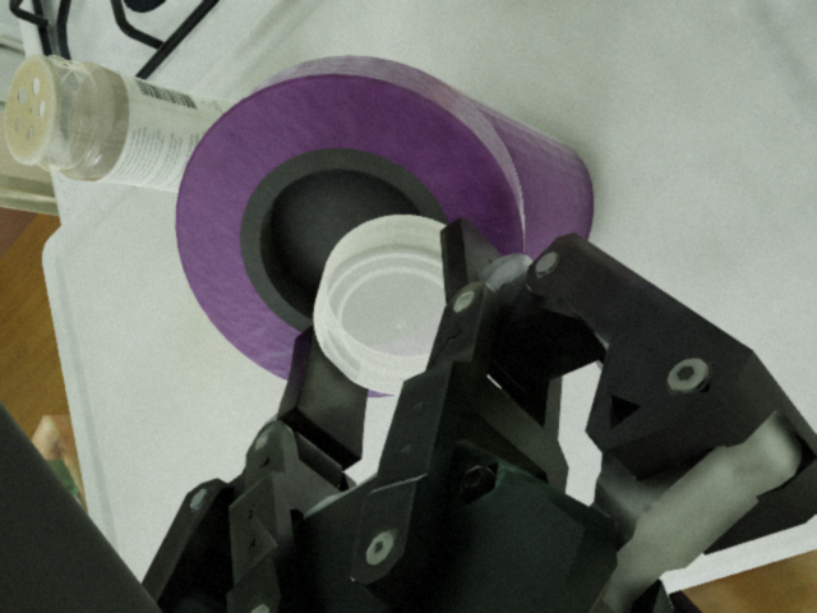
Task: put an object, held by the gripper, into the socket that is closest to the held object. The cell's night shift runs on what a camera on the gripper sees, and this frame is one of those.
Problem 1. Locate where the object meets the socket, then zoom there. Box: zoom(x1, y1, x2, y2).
zoom(170, 30, 640, 500)
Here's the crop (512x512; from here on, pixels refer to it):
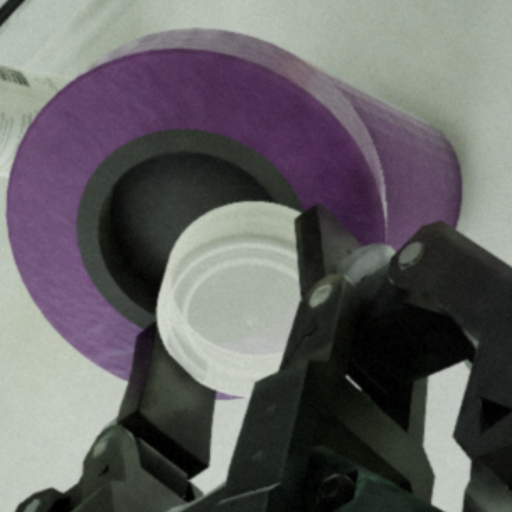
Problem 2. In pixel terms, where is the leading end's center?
[255, 283]
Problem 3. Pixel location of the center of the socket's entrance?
[192, 243]
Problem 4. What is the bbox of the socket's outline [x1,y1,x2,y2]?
[98, 151, 287, 326]
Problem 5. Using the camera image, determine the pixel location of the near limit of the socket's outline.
[220, 157]
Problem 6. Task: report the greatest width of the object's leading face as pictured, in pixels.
179
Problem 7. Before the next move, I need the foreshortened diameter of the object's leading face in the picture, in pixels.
156
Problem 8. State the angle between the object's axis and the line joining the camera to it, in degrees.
29.2
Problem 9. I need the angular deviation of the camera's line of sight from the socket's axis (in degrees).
27.7
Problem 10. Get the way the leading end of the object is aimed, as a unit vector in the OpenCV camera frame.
[0.05, -0.50, 0.86]
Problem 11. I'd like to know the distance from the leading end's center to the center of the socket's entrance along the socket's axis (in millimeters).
5.5
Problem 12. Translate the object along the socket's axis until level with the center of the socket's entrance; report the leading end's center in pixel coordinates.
[258, 273]
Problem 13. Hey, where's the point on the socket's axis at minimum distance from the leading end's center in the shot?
[187, 253]
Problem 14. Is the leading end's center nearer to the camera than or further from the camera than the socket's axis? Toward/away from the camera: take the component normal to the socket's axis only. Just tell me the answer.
Further
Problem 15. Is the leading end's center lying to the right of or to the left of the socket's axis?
Right
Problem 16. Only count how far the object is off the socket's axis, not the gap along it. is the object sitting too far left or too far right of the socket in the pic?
too far right
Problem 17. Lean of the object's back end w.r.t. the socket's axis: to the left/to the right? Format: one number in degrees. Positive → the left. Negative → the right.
-4.4
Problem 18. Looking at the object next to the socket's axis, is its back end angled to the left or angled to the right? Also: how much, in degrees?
4.4° right
